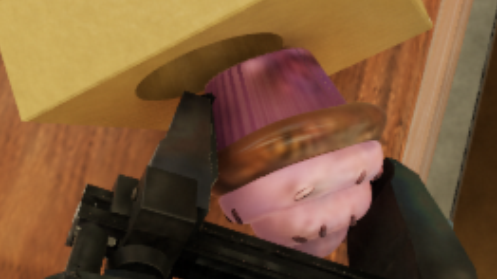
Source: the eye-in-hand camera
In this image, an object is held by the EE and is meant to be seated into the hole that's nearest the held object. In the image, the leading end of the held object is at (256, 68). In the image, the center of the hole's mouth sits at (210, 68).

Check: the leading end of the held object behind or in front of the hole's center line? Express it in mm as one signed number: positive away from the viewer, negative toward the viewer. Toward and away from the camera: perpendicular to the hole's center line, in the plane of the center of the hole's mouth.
14

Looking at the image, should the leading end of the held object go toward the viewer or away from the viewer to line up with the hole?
Toward

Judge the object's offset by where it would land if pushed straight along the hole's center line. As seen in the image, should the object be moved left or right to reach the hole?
Left

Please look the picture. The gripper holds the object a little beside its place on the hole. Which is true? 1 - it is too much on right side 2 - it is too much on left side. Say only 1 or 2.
1

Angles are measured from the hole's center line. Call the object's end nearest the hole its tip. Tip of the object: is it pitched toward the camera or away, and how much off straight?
Toward, 2°

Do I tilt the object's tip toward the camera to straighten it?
No.

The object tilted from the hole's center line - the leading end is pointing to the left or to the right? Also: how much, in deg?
Right, 1 degree
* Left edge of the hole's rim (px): (137, 96)
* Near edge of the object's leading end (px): (253, 56)
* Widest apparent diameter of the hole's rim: 157 px
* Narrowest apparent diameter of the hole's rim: 42 px
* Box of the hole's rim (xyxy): [134, 32, 283, 100]
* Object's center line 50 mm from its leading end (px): (320, 245)
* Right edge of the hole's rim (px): (283, 40)
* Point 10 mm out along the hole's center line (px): (223, 104)
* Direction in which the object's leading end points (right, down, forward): [-0.33, -0.93, 0.18]
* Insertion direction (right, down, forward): [-0.35, -0.91, 0.22]

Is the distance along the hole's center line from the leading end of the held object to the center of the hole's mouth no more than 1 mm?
Yes
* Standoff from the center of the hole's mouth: 1 mm
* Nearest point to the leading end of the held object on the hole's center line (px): (211, 71)
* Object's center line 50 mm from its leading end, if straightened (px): (325, 244)
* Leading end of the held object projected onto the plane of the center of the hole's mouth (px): (255, 65)
